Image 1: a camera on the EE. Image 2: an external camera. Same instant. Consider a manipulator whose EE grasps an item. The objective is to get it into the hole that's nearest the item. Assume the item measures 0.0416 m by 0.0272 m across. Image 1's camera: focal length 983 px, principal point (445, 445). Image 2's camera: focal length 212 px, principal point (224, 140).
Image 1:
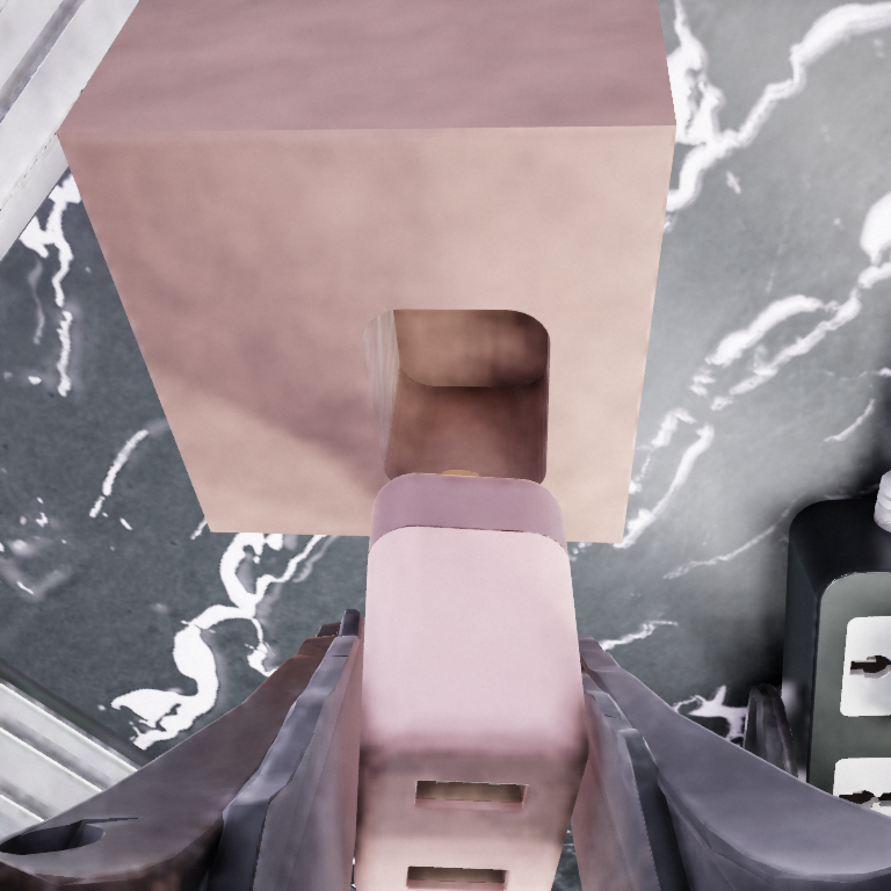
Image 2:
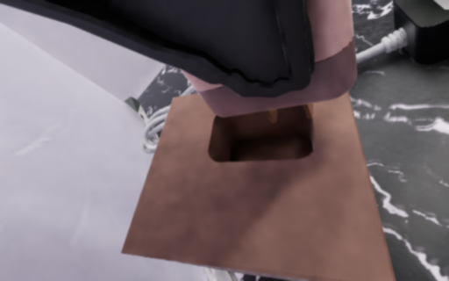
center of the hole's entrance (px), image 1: (460, 410)
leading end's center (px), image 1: (456, 502)
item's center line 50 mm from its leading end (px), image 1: (462, 760)
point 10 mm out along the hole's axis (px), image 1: (456, 457)
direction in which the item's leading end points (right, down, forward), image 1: [0.00, -0.61, 0.79]
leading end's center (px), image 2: (292, 116)
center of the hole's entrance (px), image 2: (257, 130)
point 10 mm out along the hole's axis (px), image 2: (252, 115)
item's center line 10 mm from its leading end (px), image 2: (284, 96)
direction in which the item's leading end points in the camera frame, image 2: [0.49, 0.58, 0.66]
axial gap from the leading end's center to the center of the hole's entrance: 8 mm
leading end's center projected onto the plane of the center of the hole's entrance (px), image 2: (294, 128)
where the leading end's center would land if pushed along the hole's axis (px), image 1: (459, 467)
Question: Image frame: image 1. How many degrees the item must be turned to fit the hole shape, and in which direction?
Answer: 7.4° counterclockwise
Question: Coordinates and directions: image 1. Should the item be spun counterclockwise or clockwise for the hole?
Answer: Counterclockwise
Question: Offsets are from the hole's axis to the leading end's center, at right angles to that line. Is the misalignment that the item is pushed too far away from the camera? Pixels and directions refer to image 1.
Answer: Yes
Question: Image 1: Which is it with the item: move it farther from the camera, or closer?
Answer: Move it closer to the camera, 14 mm.
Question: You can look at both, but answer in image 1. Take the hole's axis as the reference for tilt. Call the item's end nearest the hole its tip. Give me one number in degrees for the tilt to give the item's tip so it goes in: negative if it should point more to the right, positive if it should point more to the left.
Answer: -3.9°
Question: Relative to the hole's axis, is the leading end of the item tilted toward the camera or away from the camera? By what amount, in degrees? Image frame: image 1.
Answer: away, 11.0°
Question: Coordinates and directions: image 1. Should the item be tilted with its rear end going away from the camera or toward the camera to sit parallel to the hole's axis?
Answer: away
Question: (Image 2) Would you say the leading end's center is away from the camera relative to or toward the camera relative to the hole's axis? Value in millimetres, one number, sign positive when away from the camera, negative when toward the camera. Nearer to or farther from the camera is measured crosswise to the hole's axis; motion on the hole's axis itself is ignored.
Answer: -3
